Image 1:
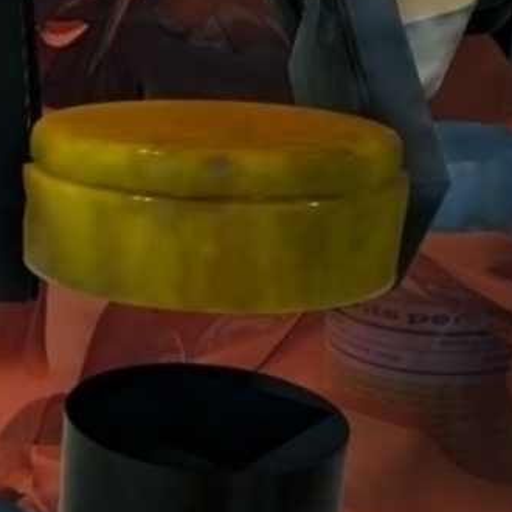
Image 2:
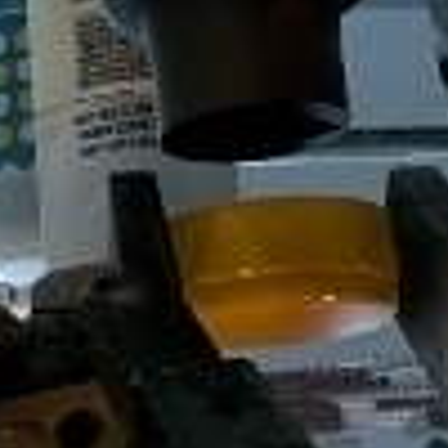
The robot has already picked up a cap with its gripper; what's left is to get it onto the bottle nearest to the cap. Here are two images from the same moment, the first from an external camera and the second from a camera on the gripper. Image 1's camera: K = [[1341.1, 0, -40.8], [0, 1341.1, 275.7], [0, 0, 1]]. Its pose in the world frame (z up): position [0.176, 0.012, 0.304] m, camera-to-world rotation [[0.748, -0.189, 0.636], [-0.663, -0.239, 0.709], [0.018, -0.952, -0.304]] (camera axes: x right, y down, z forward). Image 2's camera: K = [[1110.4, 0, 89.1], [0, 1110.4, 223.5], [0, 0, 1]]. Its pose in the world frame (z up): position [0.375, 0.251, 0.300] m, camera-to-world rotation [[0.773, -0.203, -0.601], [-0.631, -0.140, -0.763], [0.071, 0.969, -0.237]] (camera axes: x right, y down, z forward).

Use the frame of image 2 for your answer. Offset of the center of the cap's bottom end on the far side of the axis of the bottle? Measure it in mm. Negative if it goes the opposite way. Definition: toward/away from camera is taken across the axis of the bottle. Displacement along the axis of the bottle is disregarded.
-2.2

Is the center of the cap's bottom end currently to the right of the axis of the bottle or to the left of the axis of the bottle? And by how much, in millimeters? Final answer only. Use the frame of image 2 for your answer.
Left, 0.4 mm

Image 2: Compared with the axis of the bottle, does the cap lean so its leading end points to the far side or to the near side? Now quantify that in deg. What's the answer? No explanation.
Far side, 2.5°

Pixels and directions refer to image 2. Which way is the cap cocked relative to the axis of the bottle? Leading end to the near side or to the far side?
Far side

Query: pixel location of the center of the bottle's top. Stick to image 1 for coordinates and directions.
(205, 412)

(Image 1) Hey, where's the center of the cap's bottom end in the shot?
(205, 261)

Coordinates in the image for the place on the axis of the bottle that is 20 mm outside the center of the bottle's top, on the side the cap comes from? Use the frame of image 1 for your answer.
(218, 241)

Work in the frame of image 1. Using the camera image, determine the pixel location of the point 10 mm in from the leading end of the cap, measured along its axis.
(210, 171)

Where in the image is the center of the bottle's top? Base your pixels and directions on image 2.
(254, 135)

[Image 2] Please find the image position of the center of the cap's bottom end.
(262, 233)

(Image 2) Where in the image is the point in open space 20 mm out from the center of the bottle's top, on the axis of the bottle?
(267, 253)

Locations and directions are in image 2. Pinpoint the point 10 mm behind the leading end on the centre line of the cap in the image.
(269, 295)

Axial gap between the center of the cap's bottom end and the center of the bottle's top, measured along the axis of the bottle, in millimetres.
17.1 mm

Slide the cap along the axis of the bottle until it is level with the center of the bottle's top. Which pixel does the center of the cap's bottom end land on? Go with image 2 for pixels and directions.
(251, 131)

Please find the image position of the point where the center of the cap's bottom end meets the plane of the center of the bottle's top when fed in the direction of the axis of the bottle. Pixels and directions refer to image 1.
(194, 405)

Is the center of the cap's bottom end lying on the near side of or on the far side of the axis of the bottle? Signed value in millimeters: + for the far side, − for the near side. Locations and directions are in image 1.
1.8
